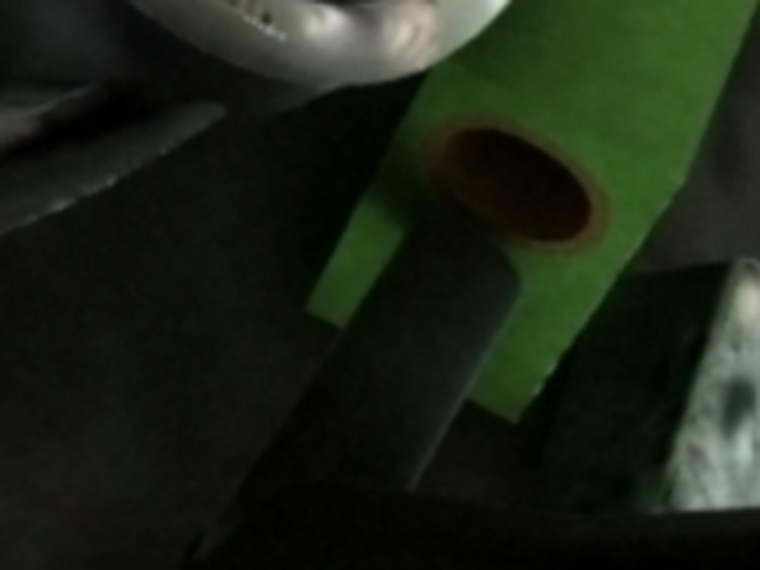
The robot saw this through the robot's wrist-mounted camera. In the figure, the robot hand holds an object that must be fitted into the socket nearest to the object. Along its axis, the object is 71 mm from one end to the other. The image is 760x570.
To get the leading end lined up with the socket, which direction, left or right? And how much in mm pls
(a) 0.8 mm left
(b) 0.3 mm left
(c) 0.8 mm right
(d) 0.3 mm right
c

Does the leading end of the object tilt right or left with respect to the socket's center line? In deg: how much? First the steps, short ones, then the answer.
Leading end at [471, 253]
20 mm back along its center line: [362, 430]
If it were straight, that would be at [384, 431]
The difference has a component of 19.4 px left
At about 12.35 px/mm, that's 19.4 / 12.35 = 1.6 mm
Its tail end leans asin(1.6 / 20) = 5° that way, so its leading end points right
Answer: right, 5°

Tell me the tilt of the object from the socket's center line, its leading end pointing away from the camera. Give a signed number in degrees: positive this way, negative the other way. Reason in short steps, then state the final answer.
If it were straight, the object would be seen about 53° from end-on
It's seen about 57° from end-on
Its tail end leans 57 - 53 = 4° away from the camera, so its leading end points towards the camera
Answer: -4

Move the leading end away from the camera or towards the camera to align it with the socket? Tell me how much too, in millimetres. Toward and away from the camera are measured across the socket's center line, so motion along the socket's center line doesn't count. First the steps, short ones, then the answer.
Leading end at [471, 253], socket at [514, 186]
Gap along the axis ≈ 1.3 mm
Pushed straight in, it lands at [476, 242]
Its miss has a component of 67.5 px away from the camera
Scale that way ≈ 7.29 px/mm
Offset = 67.5 / 7.29 = 9.3 mm
Answer: towards, 9.3 mm
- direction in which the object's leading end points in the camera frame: [0.45, -0.61, 0.66]
